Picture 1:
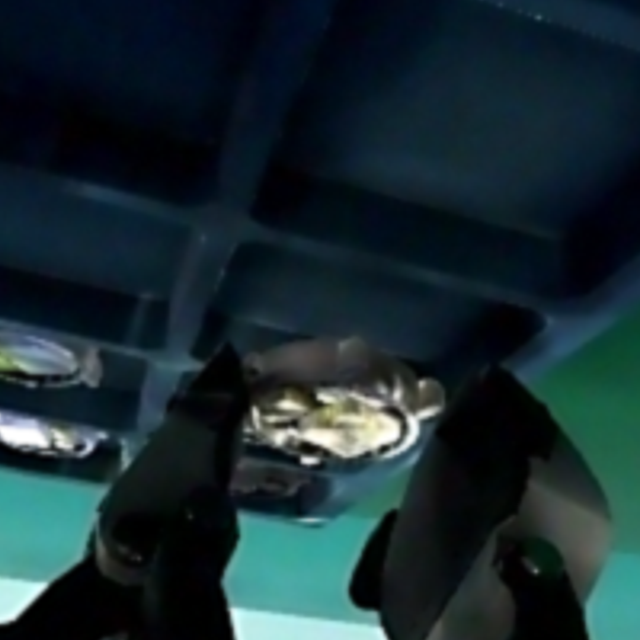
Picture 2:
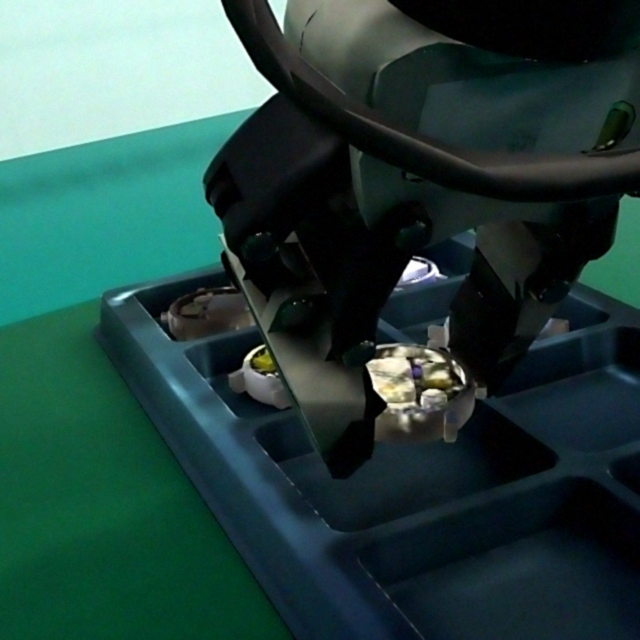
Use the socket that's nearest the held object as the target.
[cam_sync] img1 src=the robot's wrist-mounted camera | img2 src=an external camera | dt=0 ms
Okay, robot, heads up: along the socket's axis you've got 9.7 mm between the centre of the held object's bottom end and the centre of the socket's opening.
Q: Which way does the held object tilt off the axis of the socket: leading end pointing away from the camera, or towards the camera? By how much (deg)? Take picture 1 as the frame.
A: away, 7°
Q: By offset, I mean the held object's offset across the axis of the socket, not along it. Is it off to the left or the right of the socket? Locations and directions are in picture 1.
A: left
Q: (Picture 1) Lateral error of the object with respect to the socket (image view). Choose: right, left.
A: Left
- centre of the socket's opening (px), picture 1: (352, 340)
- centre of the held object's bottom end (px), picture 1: (335, 381)
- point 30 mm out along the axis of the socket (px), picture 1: (336, 480)
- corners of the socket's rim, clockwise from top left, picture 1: (237, 236), (557, 316), (434, 413), (185, 359)
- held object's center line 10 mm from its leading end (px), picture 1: (329, 426)
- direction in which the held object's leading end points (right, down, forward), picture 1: [0.09, -0.77, 0.63]
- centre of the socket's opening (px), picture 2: (398, 444)
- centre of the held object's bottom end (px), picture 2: (402, 408)
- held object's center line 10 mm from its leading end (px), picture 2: (403, 375)
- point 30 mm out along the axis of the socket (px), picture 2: (391, 340)
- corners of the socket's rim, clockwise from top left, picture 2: (246, 428), (443, 374), (567, 462), (338, 537)
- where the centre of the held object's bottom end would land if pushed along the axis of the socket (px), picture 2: (404, 440)
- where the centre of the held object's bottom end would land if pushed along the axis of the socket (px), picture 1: (340, 339)
